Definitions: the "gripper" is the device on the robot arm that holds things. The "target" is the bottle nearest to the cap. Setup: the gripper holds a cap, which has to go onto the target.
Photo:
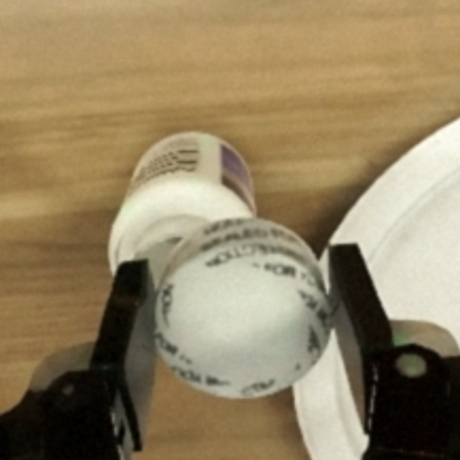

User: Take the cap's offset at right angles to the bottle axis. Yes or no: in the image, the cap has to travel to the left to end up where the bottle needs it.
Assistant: Yes
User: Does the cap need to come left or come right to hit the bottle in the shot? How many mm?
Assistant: Left, 15.1 mm
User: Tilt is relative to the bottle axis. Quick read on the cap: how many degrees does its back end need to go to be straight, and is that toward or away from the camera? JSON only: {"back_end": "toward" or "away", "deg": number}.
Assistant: {"back_end": "toward", "deg": 5.4}
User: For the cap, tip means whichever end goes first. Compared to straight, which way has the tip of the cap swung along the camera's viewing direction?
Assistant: Toward the camera
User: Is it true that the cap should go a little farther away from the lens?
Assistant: Yes
